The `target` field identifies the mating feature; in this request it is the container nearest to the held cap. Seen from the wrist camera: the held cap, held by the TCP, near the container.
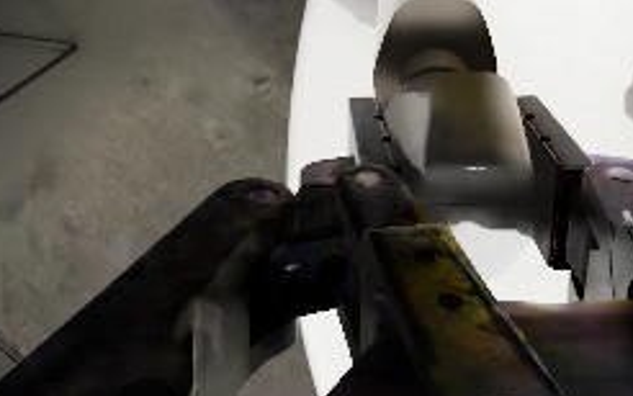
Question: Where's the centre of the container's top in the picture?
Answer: (439,99)
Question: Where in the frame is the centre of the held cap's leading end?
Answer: (445,141)
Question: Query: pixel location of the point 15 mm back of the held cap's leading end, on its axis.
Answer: (457,198)
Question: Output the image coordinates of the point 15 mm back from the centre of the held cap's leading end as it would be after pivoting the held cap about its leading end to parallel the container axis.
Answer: (451,174)
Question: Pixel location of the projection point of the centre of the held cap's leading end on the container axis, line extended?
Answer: (445,133)
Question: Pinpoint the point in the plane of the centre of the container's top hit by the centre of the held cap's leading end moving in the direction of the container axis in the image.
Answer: (439,107)
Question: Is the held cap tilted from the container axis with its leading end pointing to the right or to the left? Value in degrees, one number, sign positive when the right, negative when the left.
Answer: -1
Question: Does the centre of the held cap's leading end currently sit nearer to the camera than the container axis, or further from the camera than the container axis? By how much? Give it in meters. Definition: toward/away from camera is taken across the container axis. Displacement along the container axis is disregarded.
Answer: 0.002 m further
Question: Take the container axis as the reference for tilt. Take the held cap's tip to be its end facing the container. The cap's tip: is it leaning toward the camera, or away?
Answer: toward
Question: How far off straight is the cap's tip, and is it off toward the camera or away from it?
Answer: 27°, toward the camera
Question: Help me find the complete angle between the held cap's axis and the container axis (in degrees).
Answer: 27
